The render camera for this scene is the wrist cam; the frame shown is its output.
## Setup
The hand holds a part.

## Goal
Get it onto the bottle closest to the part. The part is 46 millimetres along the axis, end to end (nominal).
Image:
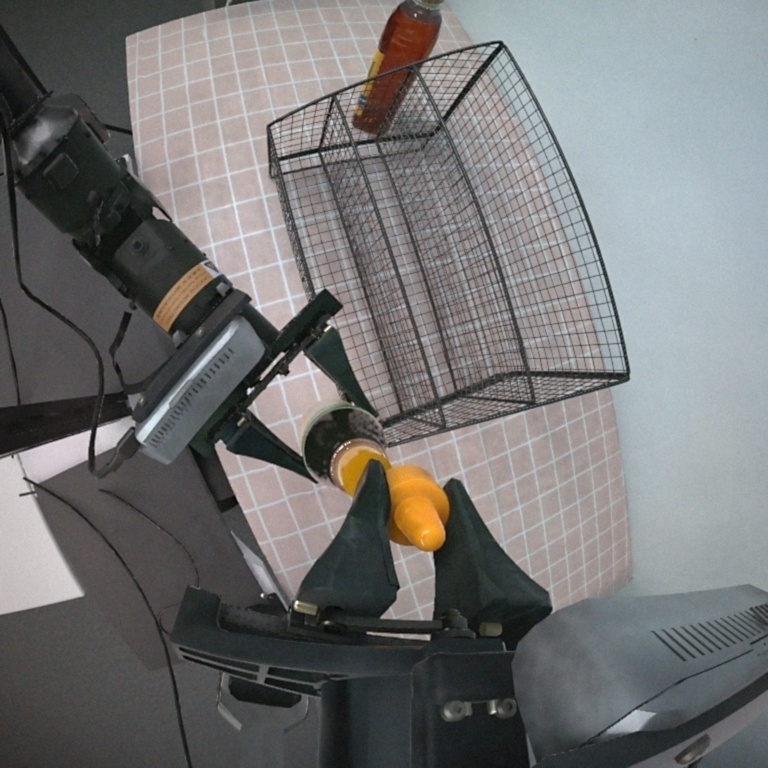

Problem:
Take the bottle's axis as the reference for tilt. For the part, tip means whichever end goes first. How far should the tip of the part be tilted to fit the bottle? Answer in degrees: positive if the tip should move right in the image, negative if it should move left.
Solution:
-6.5°
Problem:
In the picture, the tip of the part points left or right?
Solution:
right
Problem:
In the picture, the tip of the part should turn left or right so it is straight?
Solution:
left
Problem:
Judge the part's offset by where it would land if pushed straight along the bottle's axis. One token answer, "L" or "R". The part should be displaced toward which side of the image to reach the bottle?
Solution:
L
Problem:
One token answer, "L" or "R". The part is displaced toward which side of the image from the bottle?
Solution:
R
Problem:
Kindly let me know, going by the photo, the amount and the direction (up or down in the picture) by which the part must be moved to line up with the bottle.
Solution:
Up, 5 mm
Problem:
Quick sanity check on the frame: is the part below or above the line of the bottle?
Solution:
Below
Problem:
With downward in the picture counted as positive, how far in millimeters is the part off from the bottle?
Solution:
+5 mm
